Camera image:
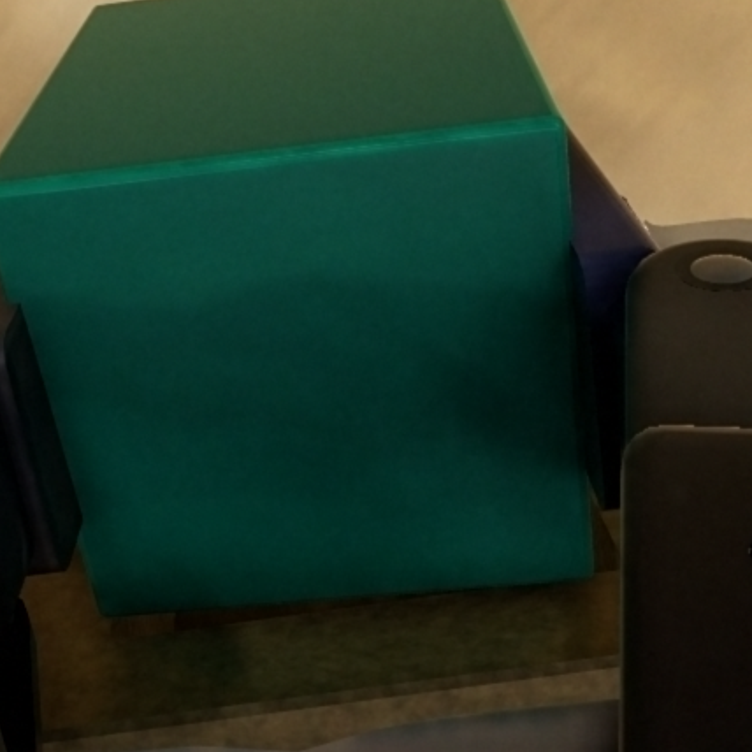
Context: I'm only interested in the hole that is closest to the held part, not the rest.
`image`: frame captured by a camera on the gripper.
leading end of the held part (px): (340, 431)
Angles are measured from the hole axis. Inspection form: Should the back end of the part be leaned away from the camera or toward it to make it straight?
The back end should be leaned 6° away from the camera.
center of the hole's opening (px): (343, 447)
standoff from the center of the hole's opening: 3.5 mm
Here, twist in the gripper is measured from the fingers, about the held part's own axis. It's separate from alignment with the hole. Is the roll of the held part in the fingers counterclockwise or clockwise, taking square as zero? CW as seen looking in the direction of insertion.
clockwise
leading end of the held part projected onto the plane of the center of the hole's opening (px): (343, 459)
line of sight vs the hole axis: 55 deg
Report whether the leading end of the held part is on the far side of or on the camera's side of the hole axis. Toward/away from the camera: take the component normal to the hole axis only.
camera's side
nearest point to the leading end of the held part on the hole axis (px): (340, 420)
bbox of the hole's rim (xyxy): [109, 316, 628, 640]
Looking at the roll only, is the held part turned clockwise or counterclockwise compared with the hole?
clockwise
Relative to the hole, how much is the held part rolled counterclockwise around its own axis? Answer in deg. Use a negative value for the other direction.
-6
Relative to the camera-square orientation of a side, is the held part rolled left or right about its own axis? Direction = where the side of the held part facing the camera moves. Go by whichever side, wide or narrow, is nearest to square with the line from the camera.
left
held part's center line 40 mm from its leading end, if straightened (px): (295, 77)
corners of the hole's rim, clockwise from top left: (150, 363), (502, 316), (628, 571), (109, 640)
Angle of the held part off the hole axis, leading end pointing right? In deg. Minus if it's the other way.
+2
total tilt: 6 deg
